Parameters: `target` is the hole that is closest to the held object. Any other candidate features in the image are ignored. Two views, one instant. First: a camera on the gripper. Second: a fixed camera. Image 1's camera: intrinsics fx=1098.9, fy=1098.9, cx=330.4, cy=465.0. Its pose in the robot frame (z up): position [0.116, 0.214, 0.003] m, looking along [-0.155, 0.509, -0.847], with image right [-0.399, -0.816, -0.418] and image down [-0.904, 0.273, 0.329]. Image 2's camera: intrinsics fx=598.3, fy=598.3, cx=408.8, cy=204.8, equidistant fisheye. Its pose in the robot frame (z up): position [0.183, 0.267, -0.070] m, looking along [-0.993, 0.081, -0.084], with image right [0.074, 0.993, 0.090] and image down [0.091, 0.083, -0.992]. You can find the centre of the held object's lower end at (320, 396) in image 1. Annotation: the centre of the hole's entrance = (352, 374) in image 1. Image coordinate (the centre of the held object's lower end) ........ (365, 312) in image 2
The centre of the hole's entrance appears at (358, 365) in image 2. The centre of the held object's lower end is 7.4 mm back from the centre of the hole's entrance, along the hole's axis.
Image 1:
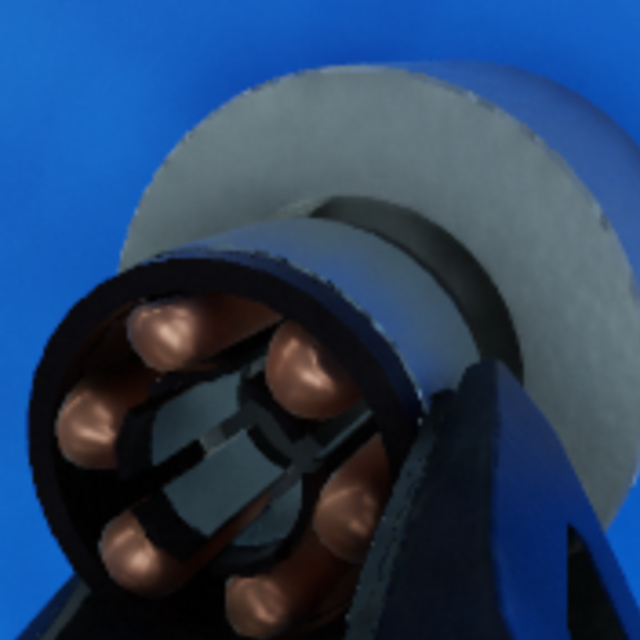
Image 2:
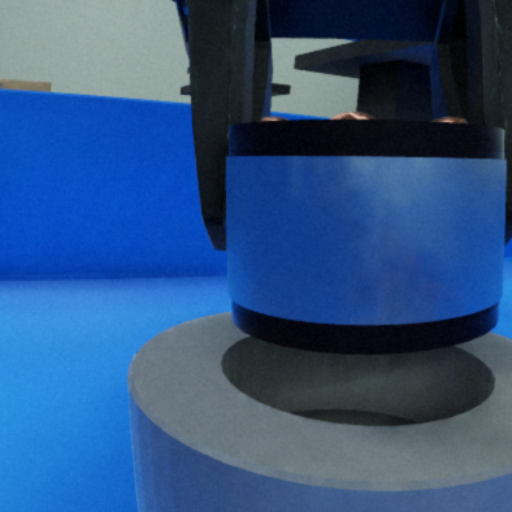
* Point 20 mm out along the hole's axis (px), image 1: (262, 432)
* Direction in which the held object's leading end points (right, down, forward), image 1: [0.35, -0.32, 0.88]
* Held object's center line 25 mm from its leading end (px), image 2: (366, 120)
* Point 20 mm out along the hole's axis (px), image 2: (370, 218)
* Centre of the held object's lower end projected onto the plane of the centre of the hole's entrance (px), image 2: (361, 365)
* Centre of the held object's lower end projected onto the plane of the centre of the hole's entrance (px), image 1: (350, 376)
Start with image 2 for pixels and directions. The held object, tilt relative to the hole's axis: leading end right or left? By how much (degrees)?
Right, 4 deg
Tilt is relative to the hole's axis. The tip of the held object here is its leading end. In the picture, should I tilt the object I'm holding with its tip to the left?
Yes
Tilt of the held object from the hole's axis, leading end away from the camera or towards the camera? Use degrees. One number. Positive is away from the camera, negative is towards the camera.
-1
